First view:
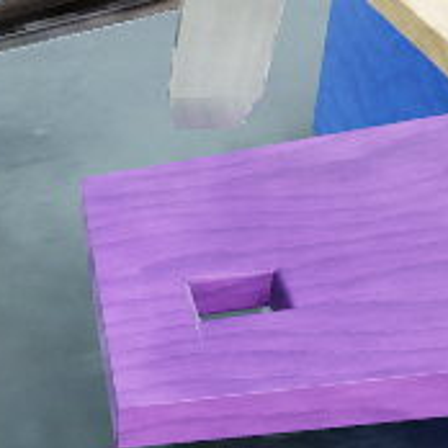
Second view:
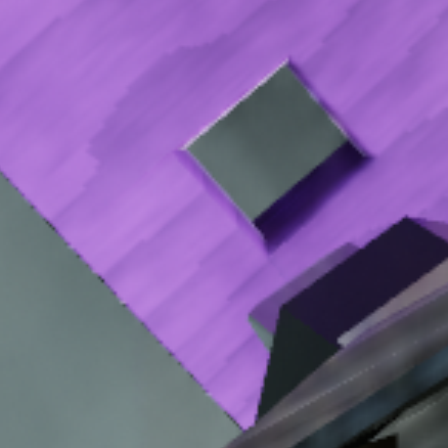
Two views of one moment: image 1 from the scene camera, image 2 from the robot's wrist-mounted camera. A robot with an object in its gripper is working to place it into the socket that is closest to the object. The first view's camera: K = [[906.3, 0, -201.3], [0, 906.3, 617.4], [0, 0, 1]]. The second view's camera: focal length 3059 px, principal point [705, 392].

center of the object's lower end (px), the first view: [207, 119]
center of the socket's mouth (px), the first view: [238, 292]
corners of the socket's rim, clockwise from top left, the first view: [186, 278], [276, 266], [294, 306], [199, 319]
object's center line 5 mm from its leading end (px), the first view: [216, 73]
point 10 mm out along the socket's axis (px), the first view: [246, 220]
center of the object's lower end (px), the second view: [311, 315]
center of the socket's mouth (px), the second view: [278, 155]
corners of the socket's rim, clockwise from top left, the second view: [182, 151], [290, 61], [372, 159], [267, 248]
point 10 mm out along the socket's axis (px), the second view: [310, 193]
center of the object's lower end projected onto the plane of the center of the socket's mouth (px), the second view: [235, 215]
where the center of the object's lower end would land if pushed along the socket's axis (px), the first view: [193, 304]
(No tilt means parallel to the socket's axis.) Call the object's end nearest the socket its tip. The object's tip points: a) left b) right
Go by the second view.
a
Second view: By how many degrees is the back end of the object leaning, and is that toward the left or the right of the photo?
5.5°, toward the right.
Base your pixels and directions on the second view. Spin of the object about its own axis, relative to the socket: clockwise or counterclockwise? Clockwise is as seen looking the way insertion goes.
clockwise
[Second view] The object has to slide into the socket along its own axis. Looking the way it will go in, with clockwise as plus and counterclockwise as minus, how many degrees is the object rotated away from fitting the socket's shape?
+8.1°
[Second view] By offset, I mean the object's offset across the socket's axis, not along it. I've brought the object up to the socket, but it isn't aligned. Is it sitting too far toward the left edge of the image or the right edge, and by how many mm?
The left edge, 4 mm
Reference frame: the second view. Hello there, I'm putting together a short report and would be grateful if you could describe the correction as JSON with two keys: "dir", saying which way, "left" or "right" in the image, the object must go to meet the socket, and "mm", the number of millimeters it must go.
{"dir": "right", "mm": 4}
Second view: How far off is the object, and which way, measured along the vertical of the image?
5 mm toward the bottom
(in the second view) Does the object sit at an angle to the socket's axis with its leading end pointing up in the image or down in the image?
down
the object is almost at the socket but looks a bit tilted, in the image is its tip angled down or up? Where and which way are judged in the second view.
its tip is angled down.
